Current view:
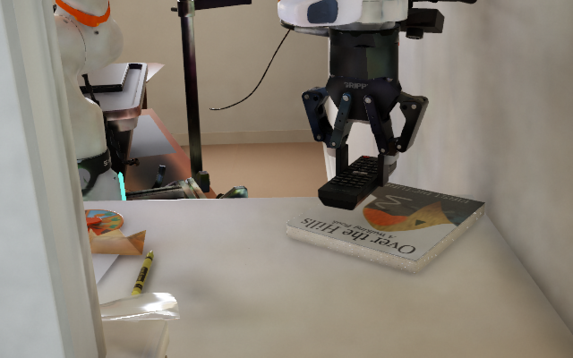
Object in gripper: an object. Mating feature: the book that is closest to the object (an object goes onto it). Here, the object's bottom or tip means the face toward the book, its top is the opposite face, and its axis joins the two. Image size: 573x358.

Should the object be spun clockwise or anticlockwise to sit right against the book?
clockwise
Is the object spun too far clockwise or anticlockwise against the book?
anticlockwise
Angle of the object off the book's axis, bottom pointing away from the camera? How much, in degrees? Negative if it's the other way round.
1
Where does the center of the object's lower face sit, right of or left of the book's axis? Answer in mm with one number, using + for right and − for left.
-32.3
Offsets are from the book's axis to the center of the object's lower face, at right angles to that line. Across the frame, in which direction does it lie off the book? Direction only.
left
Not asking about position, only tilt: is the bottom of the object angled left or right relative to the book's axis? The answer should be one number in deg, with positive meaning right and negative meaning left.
0
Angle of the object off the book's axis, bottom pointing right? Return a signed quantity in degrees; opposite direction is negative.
0
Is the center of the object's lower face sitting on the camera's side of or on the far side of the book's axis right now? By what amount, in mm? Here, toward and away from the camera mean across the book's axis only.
Unclear from this view: somewhere between 2.0 mm to the camera's side and 11.0 mm to the far side. A closer look or another angle would help.
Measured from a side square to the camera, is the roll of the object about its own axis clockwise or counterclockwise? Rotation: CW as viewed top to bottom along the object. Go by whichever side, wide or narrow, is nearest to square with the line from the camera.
Clockwise
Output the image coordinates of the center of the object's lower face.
[359, 189]
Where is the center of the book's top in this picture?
[387, 212]
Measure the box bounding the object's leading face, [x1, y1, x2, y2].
[322, 170, 392, 211]
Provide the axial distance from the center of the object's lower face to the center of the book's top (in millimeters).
26.0
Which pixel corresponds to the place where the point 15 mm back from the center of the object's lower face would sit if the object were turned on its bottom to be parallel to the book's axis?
[359, 177]
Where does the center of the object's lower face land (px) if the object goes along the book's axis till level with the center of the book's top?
[359, 210]
